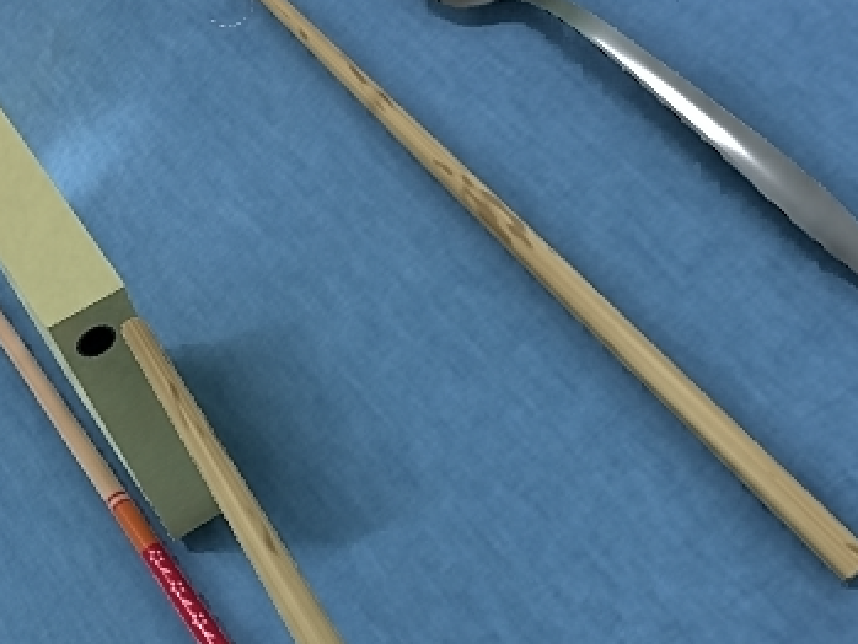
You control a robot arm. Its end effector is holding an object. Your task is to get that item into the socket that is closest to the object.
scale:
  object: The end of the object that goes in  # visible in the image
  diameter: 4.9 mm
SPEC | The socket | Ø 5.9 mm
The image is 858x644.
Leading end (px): (132, 324)
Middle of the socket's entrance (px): (96, 341)
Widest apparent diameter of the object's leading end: 26 px
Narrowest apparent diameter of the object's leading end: 17 px
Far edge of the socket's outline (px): (103, 350)
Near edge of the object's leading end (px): (127, 317)
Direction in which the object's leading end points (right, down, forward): [-0.51, -0.79, 0.34]
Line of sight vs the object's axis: 51°
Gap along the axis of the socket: 7.8 mm
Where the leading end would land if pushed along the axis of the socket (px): (107, 289)
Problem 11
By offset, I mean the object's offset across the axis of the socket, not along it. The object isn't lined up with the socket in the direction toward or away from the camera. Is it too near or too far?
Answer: Too near
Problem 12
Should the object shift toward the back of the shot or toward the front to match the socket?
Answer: Toward the back
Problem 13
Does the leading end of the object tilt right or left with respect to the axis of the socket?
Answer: Right
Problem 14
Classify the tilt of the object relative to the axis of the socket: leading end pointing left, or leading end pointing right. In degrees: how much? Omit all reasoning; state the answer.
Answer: Right, 4°
